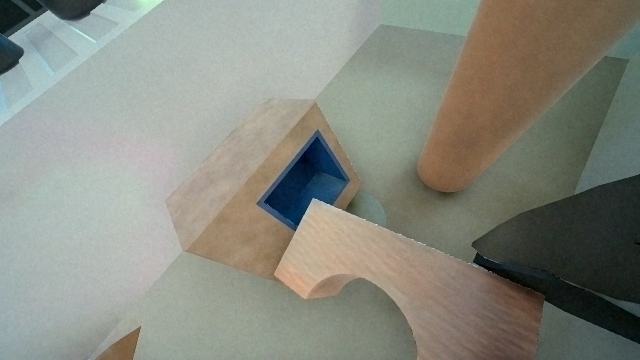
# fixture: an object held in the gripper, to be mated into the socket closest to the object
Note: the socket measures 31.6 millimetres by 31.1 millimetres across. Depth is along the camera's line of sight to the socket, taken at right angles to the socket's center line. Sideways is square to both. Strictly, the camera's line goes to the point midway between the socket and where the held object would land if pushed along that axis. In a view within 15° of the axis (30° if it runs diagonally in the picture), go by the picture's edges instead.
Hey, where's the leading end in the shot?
x=311, y=241
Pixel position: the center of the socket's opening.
x=312, y=189
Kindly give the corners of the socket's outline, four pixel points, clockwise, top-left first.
x=317, y=136, x=346, y=181, x=308, y=235, x=263, y=202
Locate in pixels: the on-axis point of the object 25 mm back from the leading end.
x=368, y=273
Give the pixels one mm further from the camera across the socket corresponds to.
1.7
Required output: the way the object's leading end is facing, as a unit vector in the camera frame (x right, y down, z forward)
[-0.80, -0.27, 0.54]
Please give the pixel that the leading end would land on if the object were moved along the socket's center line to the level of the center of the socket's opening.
x=300, y=232
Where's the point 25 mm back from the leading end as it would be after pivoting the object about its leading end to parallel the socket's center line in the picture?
x=361, y=280
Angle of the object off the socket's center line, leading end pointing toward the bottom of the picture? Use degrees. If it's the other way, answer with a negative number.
7
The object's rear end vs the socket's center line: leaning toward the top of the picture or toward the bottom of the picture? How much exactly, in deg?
up, 7°
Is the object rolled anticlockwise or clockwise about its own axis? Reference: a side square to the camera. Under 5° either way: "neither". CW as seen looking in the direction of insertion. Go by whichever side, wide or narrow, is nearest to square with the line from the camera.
neither
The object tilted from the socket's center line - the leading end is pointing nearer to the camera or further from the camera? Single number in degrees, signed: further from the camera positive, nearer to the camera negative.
-9
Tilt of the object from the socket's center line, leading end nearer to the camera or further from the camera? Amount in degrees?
nearer, 9°
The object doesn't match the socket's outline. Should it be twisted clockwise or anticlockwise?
clockwise
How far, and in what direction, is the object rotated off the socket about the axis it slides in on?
7 degrees counterclockwise
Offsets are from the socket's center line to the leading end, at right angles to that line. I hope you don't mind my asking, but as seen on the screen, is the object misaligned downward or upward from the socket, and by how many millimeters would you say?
Downward, 17.7 mm
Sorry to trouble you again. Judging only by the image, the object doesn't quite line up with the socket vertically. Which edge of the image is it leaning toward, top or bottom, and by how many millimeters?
Bottom, 17.7 mm
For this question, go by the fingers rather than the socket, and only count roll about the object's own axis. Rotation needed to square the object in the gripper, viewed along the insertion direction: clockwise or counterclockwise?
Counterclockwise
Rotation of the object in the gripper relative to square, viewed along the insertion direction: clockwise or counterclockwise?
Clockwise
